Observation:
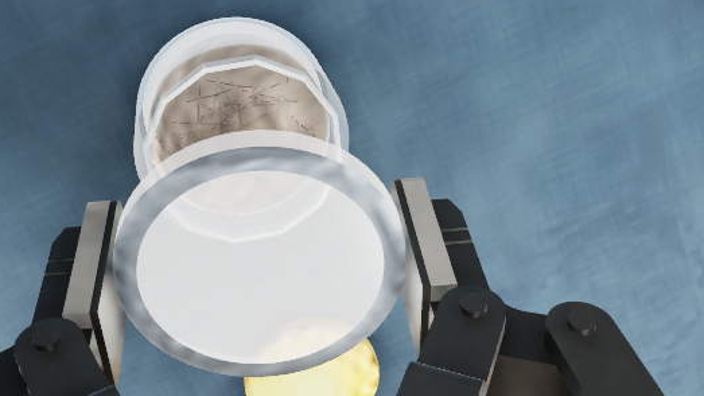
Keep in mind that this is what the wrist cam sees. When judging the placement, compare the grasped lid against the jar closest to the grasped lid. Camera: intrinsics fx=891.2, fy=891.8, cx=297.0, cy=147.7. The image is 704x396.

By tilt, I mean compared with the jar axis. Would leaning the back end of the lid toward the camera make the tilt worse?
No

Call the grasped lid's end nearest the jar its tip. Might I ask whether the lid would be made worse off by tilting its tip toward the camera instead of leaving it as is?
Yes

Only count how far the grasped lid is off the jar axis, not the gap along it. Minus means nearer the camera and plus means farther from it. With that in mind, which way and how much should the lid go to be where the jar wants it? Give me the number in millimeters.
+3 mm

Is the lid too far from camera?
No

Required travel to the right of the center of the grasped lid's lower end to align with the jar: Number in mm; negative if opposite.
2

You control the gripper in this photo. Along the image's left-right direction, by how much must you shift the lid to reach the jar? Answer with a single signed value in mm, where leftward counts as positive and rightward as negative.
-2 mm
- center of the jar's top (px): (245, 155)
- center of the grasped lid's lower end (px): (260, 252)
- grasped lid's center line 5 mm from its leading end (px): (261, 267)
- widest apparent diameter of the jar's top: 200 px
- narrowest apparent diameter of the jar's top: 178 px
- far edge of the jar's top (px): (264, 240)
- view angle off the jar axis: 25°
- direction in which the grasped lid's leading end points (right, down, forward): [-0.07, -0.52, 0.85]
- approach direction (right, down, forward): [-0.15, -0.41, 0.90]
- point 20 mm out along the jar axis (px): (252, 187)
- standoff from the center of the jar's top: 57 mm
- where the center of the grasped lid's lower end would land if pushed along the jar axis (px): (236, 146)
